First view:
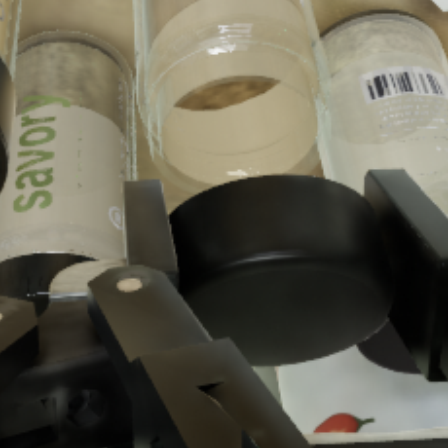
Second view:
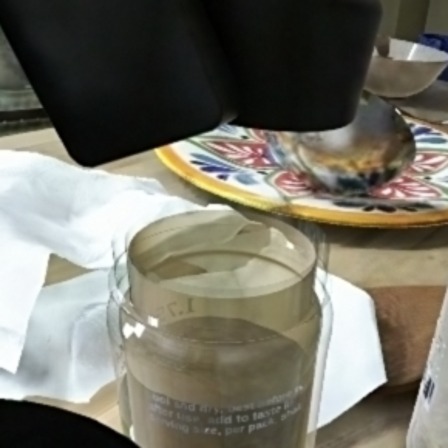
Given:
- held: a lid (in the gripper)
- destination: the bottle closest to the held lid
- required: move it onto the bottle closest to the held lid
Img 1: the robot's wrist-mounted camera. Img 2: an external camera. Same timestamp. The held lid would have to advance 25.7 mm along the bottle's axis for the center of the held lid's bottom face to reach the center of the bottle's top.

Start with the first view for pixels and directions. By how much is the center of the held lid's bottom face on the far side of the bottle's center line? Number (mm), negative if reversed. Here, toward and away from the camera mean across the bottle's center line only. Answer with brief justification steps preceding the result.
The first view: leading end at [264, 237], bottle at [240, 140]
The second view: leading end at [227, 83], bottle at [225, 238]
Let g be the gap along the axis, d the offset away from the first view's camera, and s the offset to the right in the first view
s ≈ 1.9 mm
In the first view it looks 18.4 mm out along the axis: 0.72 g + 0.69 d = 18.4
In the second view it looks 0.0 mm across the axis (right is positive): 0.98 d + 0.18 s = 0.0
Solving: g = 25.9 mm, d = -0.3 mm
So: -0.3

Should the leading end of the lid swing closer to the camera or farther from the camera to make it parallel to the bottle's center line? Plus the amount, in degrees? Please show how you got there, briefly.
Leading end at [264, 237]
10 mm back along its center line: [272, 285]
If it were straight, that would be at [271, 282]
The difference has a component of 3.4 px farther from the camera
At about 3.25 px/mm, that's 3.4 / 3.25 = 1.0 mm
Its tail end leans asin(1.0 / 10) = 6° that way, so its leading end points closer to the camera
So: 6° farther

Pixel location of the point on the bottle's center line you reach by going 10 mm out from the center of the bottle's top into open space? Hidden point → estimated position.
[245, 177]

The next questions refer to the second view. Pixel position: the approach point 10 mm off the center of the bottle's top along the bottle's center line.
[226, 184]

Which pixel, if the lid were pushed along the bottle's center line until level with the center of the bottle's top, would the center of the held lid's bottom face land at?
[226, 233]

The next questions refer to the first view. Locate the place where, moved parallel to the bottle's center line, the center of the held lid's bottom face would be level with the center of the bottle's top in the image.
[249, 138]
